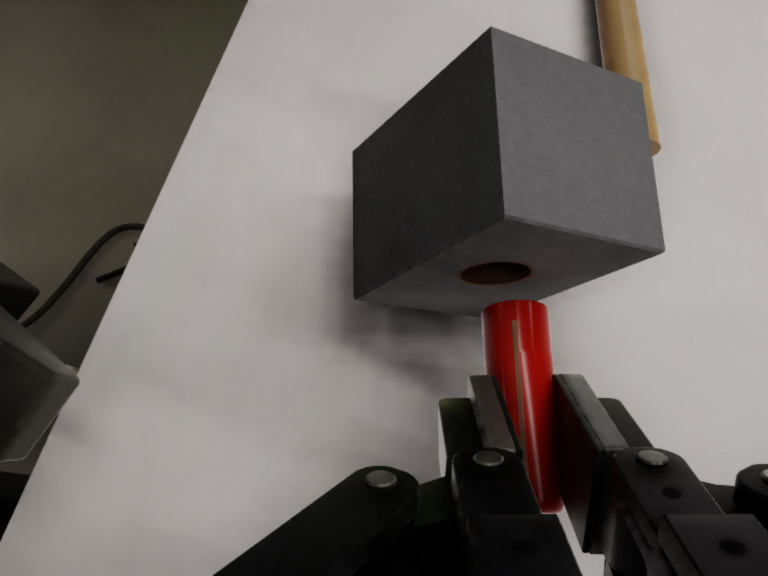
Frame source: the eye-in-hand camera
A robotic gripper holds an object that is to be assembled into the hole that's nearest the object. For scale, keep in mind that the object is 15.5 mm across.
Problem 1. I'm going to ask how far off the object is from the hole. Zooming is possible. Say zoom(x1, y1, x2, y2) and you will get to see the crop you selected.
zoom(300, 180, 620, 500)
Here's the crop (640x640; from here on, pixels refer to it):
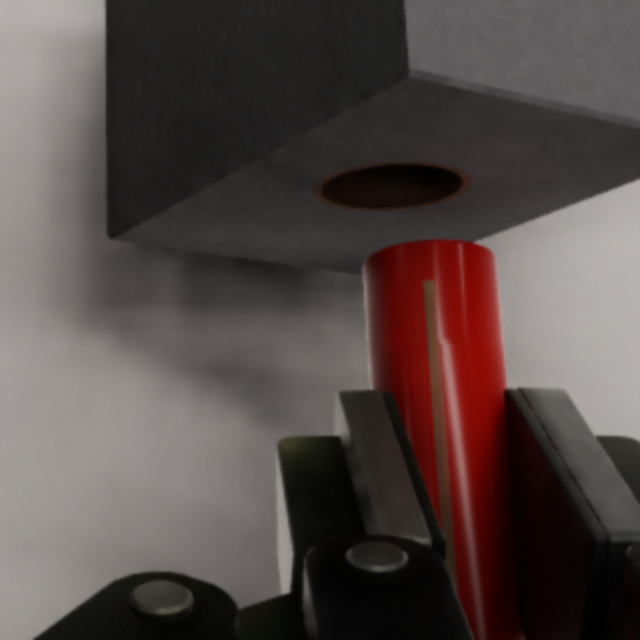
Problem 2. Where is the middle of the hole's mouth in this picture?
[391, 187]
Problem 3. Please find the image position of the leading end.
[428, 260]
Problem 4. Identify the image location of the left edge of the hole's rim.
[320, 192]
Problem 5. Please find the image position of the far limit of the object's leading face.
[429, 281]
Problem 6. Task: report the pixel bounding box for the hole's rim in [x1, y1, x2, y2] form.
[321, 164, 463, 209]
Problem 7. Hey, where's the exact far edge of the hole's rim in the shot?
[393, 208]
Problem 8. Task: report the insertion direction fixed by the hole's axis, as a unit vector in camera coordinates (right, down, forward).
[-0.02, -0.95, 0.30]
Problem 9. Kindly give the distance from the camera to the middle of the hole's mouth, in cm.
17.3 cm
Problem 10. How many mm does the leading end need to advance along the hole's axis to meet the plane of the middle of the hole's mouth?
7.0 mm
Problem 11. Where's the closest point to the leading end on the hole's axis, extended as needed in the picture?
[395, 245]
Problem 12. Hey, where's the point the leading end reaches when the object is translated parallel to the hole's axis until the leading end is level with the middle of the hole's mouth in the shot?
[424, 204]
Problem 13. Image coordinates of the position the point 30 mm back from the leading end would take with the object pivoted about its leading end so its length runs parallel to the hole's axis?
[448, 520]
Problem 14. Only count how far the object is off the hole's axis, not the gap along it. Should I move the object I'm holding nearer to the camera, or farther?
I should move it nearer.
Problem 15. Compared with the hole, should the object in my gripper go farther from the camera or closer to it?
It should go closer to the camera.
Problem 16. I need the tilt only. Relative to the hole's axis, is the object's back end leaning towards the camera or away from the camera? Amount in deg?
towards, 4°
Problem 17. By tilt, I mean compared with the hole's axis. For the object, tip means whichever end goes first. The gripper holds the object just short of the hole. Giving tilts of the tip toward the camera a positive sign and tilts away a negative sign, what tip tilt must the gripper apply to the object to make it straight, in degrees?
+4°
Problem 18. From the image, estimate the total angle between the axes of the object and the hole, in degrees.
4°
